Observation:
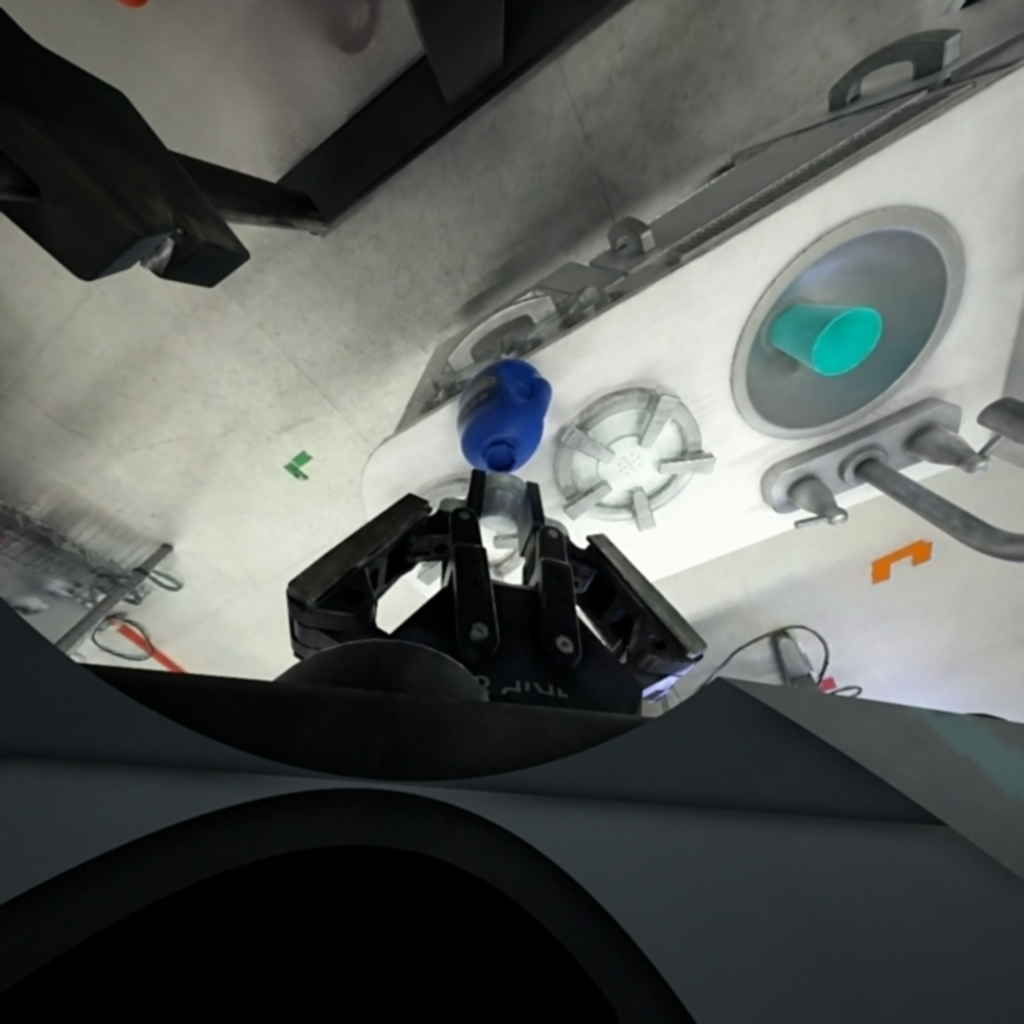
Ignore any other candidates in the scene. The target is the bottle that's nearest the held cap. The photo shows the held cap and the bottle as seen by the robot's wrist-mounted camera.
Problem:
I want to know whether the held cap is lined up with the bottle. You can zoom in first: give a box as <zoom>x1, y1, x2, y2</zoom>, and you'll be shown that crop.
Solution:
<zoom>440, 400, 580, 540</zoom>
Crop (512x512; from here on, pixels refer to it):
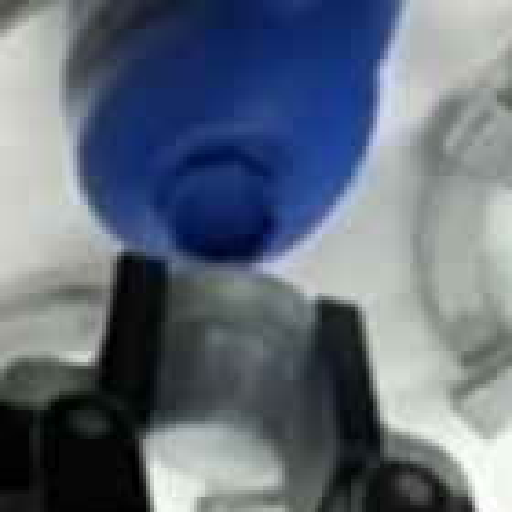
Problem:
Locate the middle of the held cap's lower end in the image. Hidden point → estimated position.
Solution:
(229, 308)
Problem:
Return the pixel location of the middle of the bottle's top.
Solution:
(223, 219)
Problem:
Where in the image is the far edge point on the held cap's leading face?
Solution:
(237, 350)
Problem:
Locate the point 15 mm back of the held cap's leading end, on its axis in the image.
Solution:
(218, 399)
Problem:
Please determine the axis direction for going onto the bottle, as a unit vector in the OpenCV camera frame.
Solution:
[-0.04, -0.59, 0.81]
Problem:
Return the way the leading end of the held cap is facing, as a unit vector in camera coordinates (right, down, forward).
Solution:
[0.09, -0.89, 0.45]
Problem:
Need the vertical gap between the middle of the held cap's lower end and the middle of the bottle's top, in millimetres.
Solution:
27 mm
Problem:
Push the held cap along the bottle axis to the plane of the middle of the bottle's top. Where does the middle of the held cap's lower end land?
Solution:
(225, 219)
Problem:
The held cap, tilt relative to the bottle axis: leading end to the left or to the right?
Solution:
right
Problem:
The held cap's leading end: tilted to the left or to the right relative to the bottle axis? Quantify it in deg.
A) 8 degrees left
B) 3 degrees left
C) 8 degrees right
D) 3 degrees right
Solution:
C
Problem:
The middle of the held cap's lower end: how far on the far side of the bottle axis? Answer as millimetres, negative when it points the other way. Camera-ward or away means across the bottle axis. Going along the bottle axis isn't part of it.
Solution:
0
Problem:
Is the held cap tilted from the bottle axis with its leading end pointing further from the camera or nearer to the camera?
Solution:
nearer
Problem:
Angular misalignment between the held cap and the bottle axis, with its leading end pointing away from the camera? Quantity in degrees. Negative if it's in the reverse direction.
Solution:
-27
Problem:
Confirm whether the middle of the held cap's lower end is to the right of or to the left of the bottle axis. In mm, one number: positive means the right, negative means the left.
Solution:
0
